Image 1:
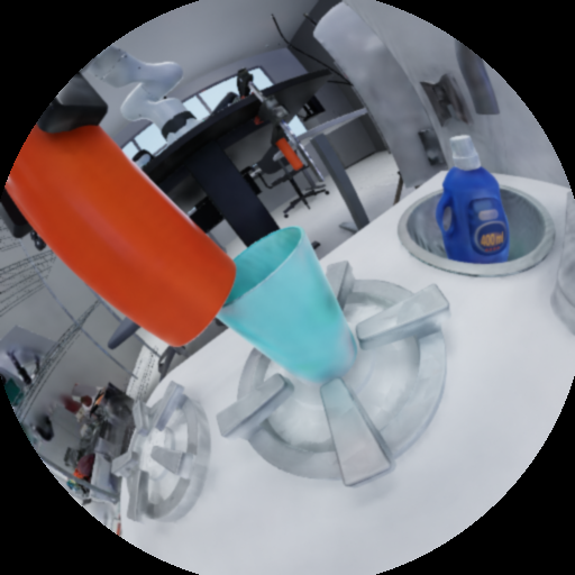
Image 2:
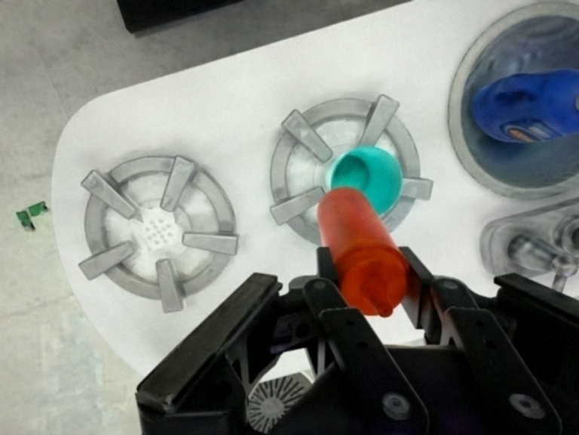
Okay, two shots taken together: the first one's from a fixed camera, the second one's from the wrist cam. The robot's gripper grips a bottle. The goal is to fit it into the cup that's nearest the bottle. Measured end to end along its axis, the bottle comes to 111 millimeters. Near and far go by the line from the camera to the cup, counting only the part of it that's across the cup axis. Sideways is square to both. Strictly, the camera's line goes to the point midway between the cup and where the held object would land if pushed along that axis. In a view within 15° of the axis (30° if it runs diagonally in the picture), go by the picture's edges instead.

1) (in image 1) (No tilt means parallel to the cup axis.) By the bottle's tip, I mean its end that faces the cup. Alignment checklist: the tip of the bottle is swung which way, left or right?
right
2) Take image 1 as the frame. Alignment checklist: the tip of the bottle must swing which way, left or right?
left
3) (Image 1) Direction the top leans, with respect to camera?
Toward the camera.
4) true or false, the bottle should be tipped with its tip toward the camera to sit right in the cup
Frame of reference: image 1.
true
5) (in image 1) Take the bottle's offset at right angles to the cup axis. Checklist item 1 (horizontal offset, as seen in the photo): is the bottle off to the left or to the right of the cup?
Left
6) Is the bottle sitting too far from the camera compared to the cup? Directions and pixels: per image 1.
No
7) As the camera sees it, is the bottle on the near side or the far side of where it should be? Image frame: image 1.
the near side
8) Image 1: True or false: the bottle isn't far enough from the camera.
True
